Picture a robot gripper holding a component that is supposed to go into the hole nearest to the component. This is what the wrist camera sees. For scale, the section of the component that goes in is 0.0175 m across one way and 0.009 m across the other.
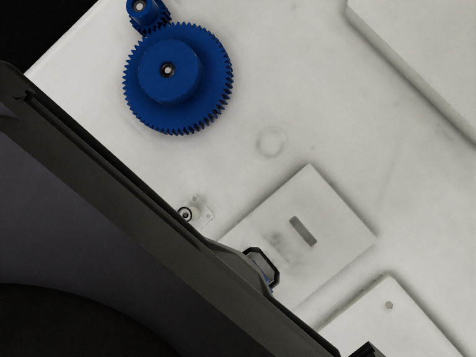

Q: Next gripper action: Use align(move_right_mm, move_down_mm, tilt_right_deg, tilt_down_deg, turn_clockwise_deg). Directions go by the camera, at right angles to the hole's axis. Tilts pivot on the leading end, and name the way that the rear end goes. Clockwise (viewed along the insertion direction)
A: align(-0.6, -0.1, 5, -4, 0)
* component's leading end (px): (253, 275)
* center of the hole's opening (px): (259, 268)
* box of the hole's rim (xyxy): [240, 252, 274, 287]
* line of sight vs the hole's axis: 12°
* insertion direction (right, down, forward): [0.20, 0.08, 0.98]
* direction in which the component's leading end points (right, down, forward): [0.29, 0.02, 0.96]
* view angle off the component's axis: 19°

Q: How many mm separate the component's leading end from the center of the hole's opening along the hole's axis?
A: Can't tell exactly when looking along the axis: roughly 15 to 36 mm. A side view would help.
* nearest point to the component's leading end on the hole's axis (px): (252, 274)
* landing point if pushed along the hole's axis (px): (260, 268)
